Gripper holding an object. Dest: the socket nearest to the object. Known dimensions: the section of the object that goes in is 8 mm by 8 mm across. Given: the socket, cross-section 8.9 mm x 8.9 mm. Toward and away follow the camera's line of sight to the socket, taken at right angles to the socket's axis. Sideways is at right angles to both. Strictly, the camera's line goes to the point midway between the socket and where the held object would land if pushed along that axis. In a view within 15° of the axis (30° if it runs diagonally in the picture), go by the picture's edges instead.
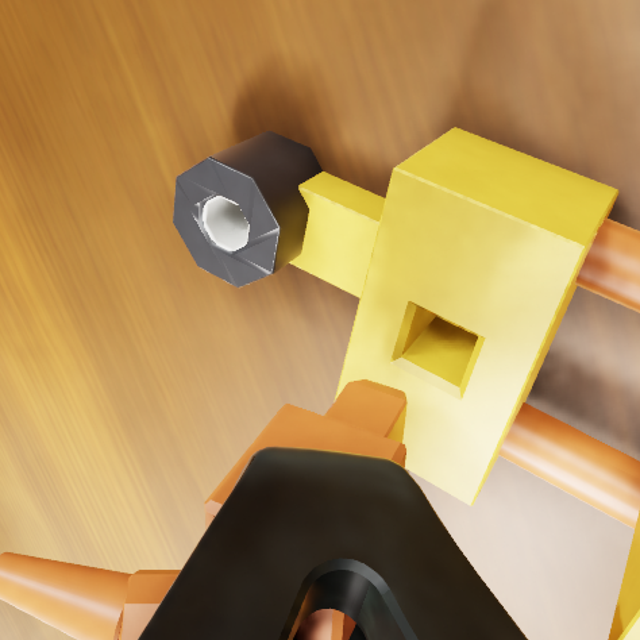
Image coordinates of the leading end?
(383, 401)
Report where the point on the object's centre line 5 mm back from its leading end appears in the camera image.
(368, 425)
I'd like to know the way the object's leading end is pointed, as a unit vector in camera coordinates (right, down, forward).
[0.41, -0.41, 0.82]
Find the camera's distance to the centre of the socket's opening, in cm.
9.4 cm
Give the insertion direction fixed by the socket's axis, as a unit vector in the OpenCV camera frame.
[0.49, -0.38, 0.78]
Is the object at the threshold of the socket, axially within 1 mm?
No
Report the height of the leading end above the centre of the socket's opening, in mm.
6.1 mm
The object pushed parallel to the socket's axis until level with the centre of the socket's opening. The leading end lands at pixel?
(403, 376)
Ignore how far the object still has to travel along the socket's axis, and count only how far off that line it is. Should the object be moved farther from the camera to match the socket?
No
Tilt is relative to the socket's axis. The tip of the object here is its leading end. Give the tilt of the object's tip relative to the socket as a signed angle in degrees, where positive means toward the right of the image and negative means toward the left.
-5°
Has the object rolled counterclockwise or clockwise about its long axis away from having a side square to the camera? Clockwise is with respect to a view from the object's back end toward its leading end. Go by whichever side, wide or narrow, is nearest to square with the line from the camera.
Counterclockwise
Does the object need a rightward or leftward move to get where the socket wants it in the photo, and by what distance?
Rightward, 1.1 mm
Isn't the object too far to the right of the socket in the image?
No
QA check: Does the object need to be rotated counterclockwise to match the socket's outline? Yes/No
No
